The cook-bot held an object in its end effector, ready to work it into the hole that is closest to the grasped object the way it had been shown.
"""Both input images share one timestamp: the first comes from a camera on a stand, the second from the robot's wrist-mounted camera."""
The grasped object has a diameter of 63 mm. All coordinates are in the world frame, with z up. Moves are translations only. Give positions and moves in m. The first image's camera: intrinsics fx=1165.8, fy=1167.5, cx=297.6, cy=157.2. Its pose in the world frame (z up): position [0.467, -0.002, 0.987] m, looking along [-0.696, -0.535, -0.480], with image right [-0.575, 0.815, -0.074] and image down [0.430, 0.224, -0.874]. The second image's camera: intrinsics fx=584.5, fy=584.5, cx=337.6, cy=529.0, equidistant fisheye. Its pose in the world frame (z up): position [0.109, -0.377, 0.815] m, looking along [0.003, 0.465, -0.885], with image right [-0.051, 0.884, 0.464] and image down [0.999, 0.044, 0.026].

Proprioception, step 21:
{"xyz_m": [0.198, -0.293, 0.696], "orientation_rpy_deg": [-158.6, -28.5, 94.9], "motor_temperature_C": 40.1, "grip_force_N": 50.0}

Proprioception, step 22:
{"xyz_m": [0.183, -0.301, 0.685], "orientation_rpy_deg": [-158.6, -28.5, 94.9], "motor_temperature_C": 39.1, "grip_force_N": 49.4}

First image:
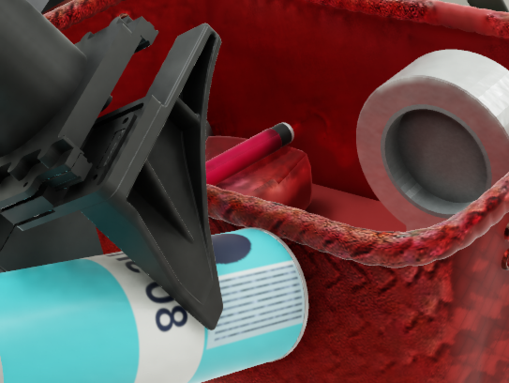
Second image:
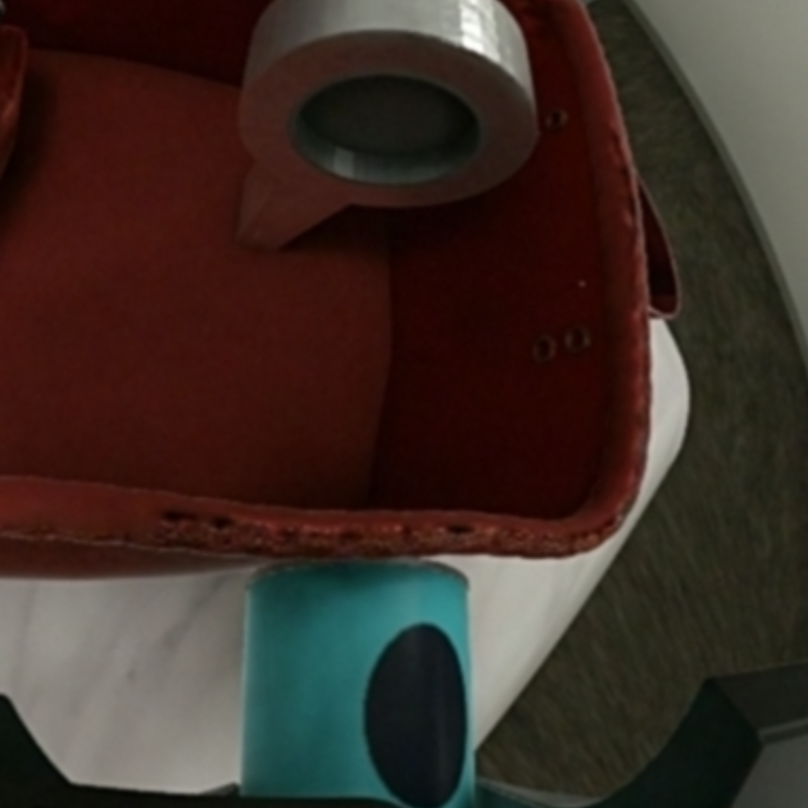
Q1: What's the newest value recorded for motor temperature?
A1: 39.1 C
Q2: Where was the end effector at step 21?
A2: [0.198, -0.293, 0.696]
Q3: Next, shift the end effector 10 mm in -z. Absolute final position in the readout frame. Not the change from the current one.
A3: [0.183, -0.301, 0.675]
